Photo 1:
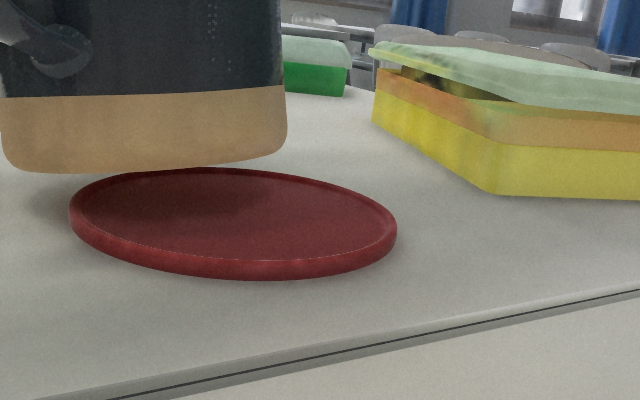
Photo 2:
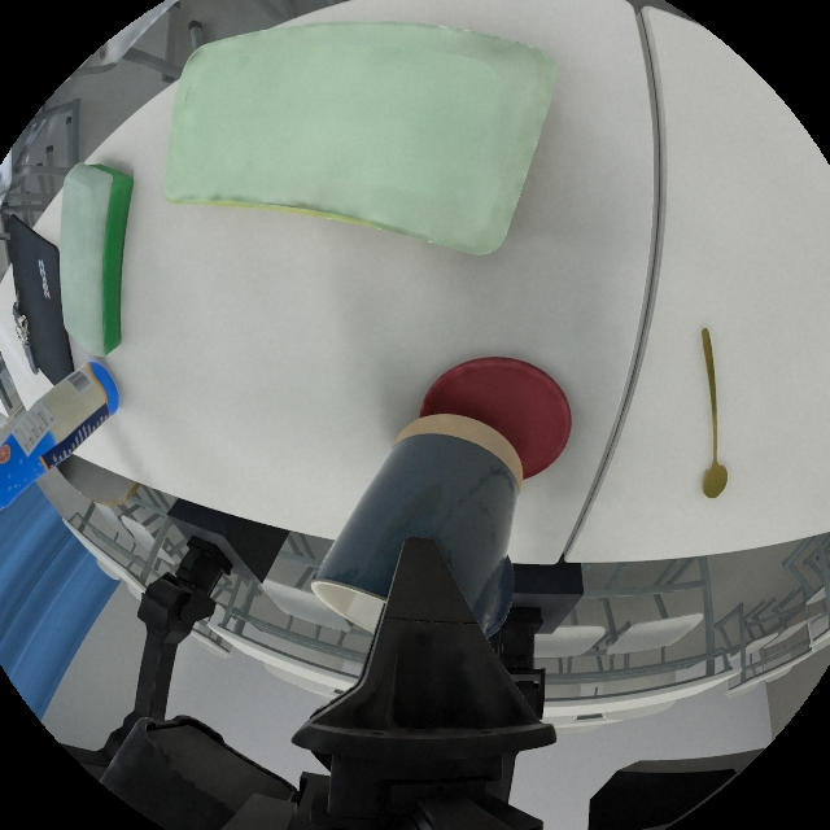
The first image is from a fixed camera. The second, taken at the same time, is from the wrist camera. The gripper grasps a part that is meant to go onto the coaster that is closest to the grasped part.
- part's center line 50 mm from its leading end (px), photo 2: x=431, y=531
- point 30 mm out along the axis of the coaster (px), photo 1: x=246, y=98

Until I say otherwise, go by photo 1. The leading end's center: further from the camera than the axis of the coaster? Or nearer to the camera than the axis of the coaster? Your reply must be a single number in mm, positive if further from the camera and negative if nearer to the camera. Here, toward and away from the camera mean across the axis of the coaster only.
+11.2

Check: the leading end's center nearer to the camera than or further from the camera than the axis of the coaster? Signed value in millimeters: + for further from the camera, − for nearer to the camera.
+11.2
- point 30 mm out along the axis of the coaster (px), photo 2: x=494, y=466
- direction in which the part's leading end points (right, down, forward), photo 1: [0.05, 0.99, 0.16]

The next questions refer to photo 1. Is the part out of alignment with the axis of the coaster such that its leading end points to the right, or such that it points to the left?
right

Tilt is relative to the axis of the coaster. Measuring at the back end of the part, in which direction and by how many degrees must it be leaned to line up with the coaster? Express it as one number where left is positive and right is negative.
-7°
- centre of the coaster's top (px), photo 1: x=238, y=204
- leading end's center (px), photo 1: x=152, y=158
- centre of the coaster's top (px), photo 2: x=495, y=430
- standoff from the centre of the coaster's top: 9.3 mm
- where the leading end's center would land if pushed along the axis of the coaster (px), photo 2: x=460, y=452

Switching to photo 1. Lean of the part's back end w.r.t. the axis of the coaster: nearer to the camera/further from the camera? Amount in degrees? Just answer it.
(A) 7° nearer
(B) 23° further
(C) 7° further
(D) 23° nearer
C
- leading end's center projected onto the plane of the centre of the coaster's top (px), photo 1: x=151, y=189
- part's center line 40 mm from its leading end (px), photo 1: x=140, y=14
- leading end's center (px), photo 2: x=459, y=462

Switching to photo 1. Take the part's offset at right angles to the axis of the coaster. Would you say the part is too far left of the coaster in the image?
Yes
